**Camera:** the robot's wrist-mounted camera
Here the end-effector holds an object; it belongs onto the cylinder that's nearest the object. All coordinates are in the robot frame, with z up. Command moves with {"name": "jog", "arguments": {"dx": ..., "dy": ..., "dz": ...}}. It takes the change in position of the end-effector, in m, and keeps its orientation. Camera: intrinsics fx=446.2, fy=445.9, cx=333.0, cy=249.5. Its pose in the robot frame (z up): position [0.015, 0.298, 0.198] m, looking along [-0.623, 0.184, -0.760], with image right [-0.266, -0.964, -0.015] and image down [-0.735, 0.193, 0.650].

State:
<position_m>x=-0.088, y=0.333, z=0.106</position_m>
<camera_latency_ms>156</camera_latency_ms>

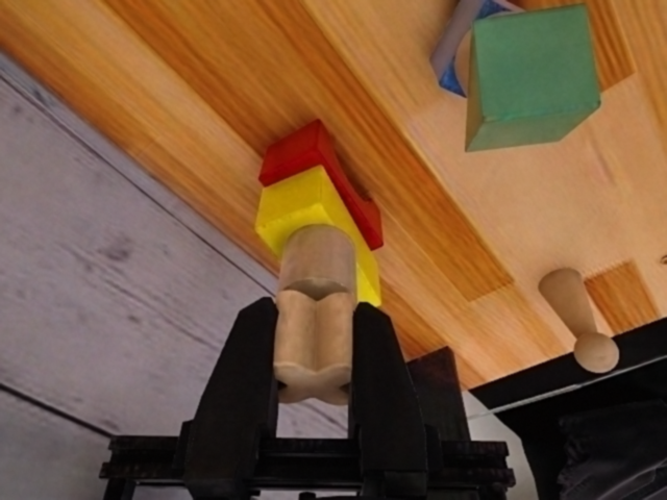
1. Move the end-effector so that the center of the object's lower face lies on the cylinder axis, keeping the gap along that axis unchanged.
{"name": "jog", "arguments": {"dx": -0.003, "dy": 0.001, "dz": 0.000}}

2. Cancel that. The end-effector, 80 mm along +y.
{"name": "jog", "arguments": {"dx": 0.000, "dy": 0.080, "dz": 0.000}}
